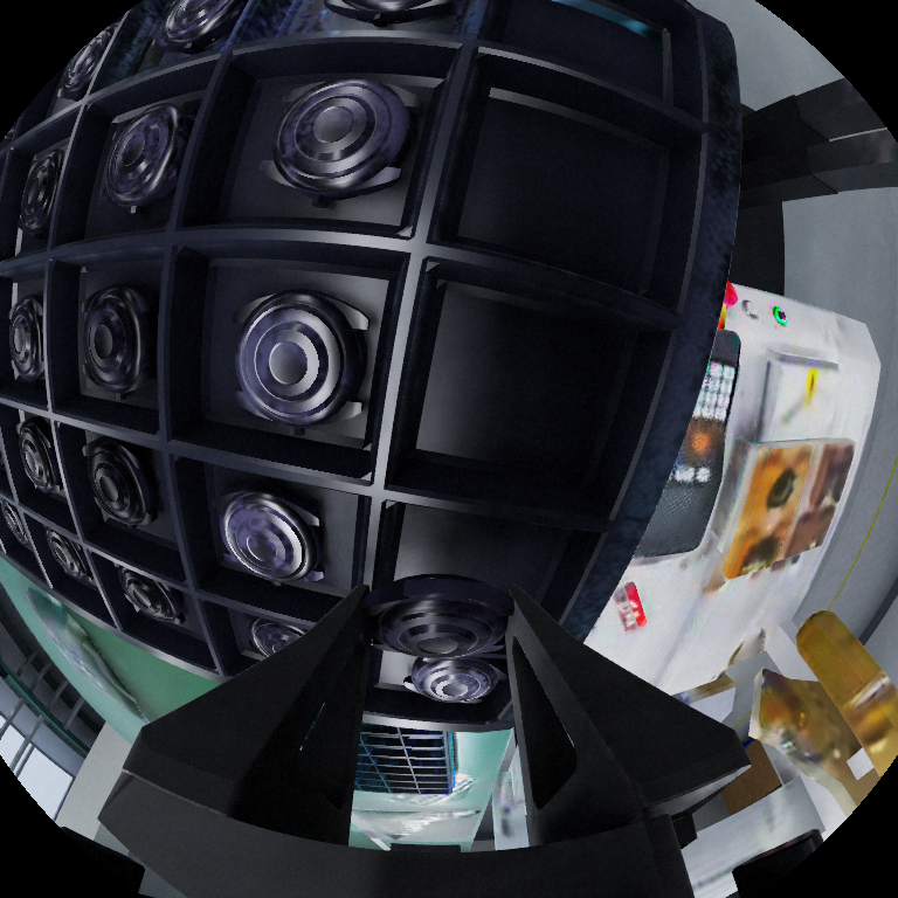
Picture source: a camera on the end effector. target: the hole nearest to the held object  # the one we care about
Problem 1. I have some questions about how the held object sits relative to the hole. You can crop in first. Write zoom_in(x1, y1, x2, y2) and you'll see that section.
zoom_in(270, 280, 750, 760)
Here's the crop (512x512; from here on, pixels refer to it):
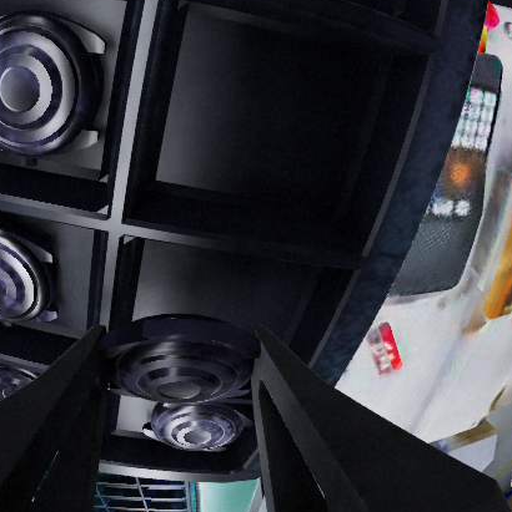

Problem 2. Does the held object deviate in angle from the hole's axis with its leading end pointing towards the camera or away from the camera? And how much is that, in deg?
Towards, 15°

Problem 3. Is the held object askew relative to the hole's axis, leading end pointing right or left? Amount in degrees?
Right, 1°

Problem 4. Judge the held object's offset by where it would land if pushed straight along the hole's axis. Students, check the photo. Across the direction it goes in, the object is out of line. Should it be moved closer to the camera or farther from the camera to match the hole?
Farther

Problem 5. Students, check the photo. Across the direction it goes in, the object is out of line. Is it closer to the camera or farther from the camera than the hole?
Closer

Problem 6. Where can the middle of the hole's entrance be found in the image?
(222, 336)

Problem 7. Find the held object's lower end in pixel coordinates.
(179, 349)

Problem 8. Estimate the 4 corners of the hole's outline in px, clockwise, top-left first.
(120, 234), (360, 270), (292, 400), (104, 381)

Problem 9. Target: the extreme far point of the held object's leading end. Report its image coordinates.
(184, 379)

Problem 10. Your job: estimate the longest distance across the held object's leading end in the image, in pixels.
142 px

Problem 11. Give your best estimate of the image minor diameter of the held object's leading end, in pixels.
69 px

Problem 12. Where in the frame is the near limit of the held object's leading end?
(174, 310)

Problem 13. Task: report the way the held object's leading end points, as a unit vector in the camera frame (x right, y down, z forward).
[-0.01, -0.59, 0.80]

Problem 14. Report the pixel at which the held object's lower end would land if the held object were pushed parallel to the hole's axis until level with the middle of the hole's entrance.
(180, 327)

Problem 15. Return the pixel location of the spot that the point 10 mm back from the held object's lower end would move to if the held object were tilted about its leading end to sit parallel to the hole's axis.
(179, 376)
